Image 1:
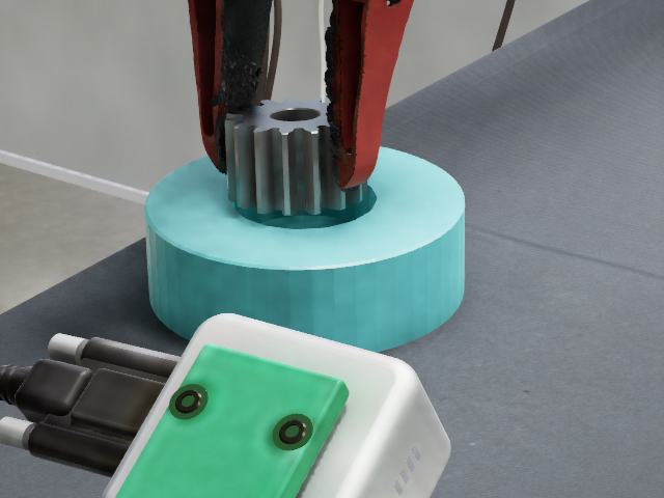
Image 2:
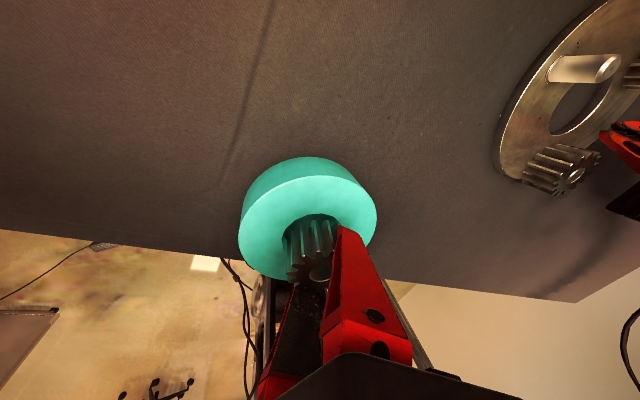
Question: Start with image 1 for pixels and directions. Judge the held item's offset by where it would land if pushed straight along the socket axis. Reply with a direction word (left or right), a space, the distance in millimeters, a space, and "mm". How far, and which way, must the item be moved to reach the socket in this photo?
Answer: right 2 mm
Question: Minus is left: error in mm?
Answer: -2 mm
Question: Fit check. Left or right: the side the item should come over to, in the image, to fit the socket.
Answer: Right
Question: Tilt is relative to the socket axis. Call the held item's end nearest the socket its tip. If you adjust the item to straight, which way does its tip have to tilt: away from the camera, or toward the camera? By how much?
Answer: Away from the camera, 7 degrees
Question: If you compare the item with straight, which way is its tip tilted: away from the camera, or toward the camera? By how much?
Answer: Toward the camera, 7 degrees
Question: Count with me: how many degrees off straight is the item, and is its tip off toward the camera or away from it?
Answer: 7 degrees, toward the camera.
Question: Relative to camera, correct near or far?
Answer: Far
